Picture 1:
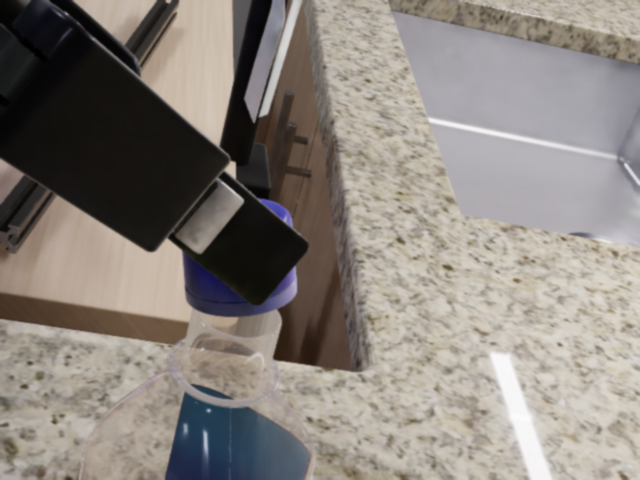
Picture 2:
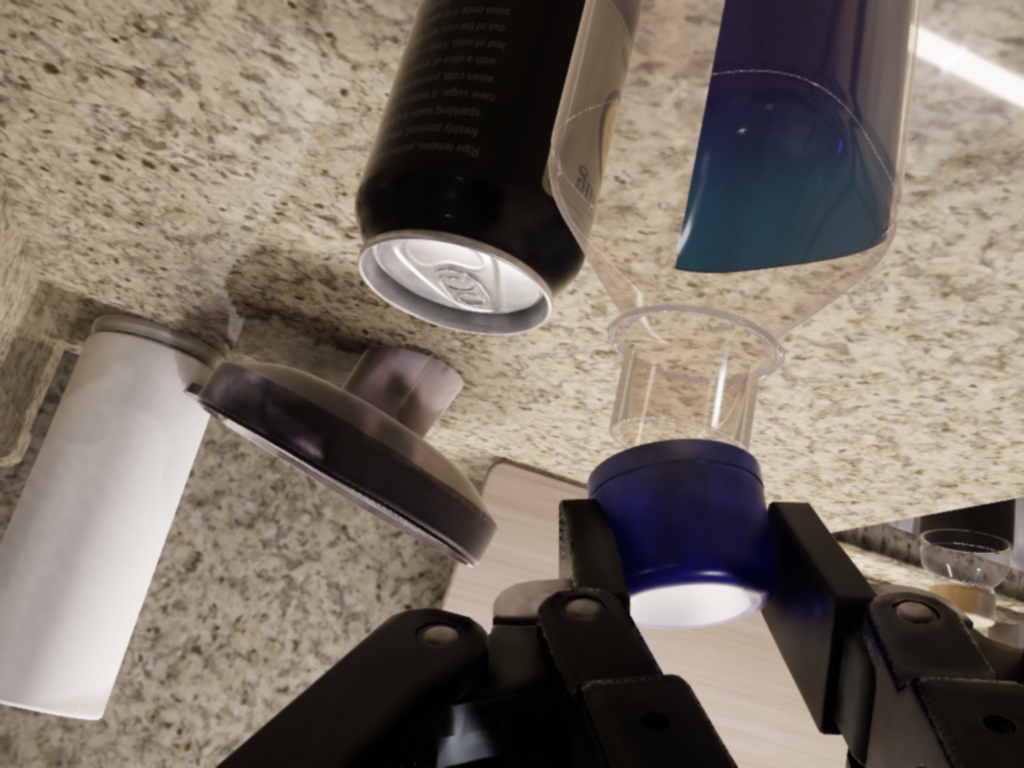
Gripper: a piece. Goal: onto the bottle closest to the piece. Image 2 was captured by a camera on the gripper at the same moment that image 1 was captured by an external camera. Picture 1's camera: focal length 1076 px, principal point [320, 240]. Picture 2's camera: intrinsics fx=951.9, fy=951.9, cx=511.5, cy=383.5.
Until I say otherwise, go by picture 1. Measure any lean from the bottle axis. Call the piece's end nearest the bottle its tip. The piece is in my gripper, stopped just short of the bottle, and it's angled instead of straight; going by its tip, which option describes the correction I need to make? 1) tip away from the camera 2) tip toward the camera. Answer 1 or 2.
1
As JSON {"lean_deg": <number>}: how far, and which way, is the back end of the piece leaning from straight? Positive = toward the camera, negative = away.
{"lean_deg": -7}
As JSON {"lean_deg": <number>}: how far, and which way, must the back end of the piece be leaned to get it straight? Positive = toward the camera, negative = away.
{"lean_deg": 7}
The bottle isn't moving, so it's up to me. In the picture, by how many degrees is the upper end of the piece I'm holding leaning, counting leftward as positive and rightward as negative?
16°
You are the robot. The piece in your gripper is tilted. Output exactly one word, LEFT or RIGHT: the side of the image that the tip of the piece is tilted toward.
RIGHT
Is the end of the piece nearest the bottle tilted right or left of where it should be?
right
